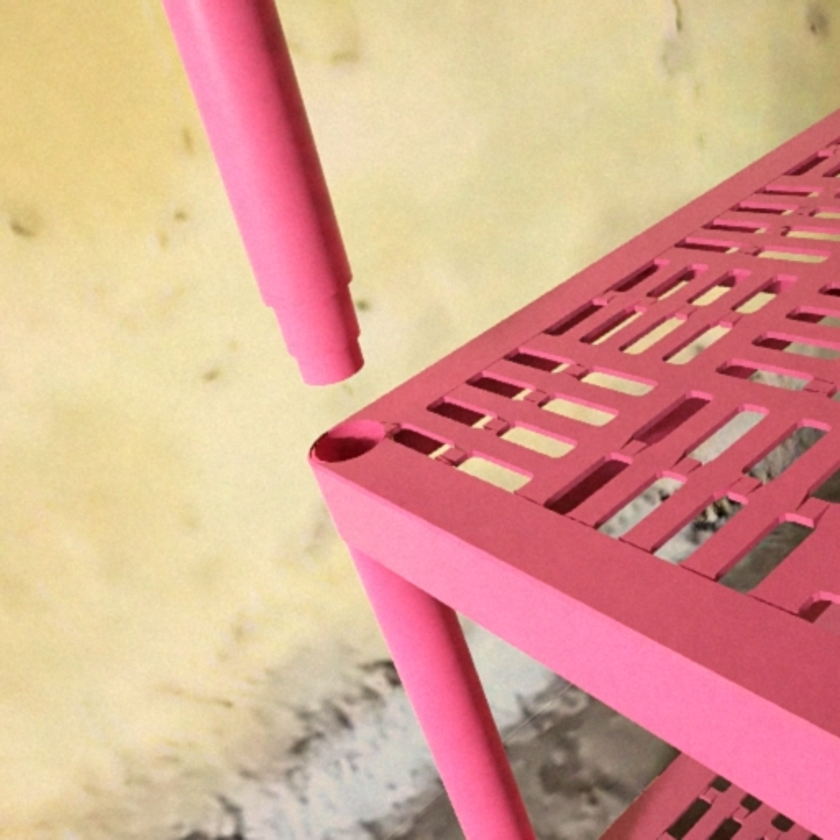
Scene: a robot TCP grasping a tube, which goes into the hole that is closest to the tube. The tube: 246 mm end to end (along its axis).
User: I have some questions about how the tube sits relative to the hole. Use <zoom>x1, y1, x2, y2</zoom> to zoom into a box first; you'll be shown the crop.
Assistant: <zoom>50, 130, 490, 570</zoom>
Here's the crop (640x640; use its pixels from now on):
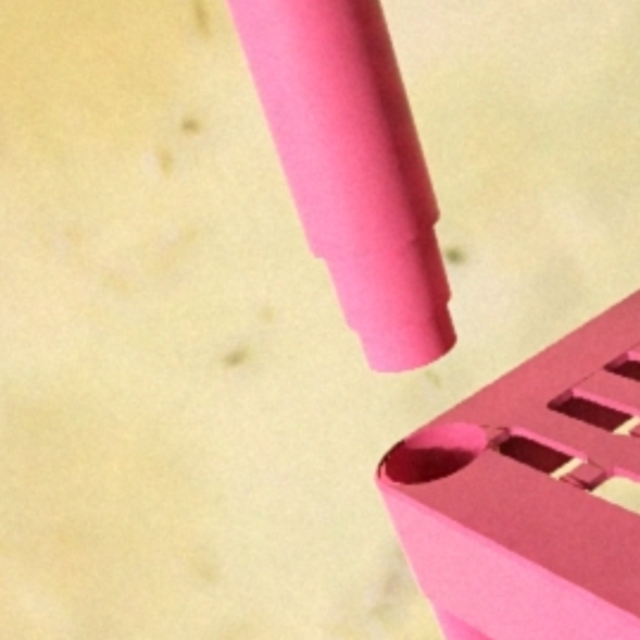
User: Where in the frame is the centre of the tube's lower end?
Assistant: (411, 349)
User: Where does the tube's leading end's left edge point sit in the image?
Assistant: (366, 364)
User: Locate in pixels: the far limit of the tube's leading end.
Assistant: (404, 332)
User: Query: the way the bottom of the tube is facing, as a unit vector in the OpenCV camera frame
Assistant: [0.23, 0.85, 0.47]
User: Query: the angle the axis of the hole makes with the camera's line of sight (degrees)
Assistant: 62
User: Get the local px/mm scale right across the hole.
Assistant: 5.1
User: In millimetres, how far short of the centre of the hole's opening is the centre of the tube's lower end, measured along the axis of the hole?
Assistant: 22.7 mm
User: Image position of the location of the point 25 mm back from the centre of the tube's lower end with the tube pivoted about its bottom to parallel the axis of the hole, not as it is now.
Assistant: (366, 230)
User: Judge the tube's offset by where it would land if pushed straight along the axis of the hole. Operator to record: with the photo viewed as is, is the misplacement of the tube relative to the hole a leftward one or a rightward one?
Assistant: Rightward
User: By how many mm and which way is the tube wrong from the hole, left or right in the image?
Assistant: 2.8 mm right
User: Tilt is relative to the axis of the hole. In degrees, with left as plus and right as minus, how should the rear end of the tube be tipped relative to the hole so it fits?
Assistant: +3°
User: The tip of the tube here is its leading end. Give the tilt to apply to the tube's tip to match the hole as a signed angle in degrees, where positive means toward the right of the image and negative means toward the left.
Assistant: +3°
